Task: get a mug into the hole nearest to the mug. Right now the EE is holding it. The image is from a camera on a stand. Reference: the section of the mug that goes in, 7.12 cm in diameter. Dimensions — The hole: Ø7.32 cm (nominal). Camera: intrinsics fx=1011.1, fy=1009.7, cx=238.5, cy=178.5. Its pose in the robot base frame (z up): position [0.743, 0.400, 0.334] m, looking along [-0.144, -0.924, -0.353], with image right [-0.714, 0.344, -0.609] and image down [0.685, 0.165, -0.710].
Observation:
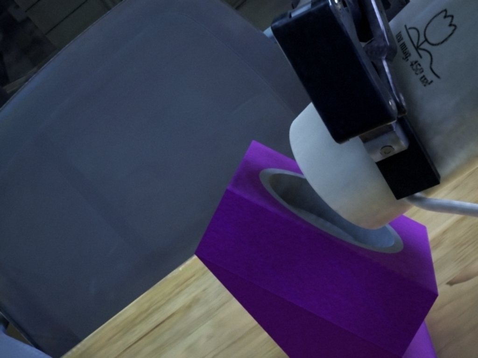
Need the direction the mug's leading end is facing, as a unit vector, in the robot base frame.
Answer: [0.80, -0.58, -0.18]
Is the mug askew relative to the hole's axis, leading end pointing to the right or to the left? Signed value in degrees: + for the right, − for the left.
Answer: -21
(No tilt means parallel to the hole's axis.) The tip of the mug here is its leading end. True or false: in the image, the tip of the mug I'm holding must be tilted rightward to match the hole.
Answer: True
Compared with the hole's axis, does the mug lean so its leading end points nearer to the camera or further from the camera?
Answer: Further
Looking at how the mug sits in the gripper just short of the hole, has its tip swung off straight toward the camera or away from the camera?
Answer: Its tip has swung 13° away from the camera.
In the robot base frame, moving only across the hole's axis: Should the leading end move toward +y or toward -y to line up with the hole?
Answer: -y
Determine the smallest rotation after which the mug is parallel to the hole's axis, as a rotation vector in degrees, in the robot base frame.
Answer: [12, 12, 17]
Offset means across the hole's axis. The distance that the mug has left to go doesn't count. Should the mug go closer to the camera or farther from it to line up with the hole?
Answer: Farther
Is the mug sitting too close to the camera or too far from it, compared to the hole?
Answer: Too close
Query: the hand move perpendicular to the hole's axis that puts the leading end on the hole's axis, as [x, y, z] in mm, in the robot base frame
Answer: [-10.1, -14.3, -11.1]
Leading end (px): [338, 173]
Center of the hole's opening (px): [331, 209]
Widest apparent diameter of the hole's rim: 141 px
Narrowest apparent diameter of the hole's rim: 37 px
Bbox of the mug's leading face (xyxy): [287, 118, 385, 230]
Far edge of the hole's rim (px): [339, 193]
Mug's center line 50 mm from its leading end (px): [412, 112]
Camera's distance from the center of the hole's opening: 52.8 cm
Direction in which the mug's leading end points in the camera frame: [-0.66, 0.58, 0.48]
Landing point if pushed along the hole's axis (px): [316, 213]
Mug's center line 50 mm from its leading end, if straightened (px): [385, 84]
